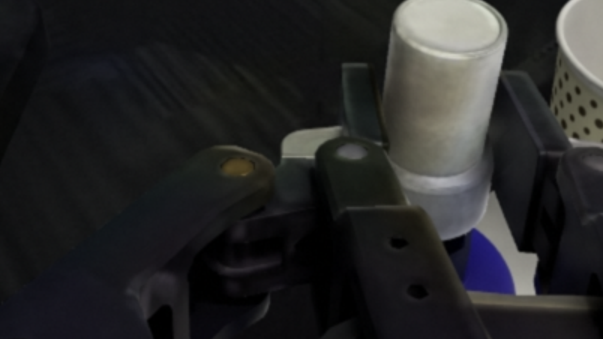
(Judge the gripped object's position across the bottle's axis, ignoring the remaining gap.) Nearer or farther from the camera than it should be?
nearer
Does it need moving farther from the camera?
Yes.
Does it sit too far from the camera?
No.
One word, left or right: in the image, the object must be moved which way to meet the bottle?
right
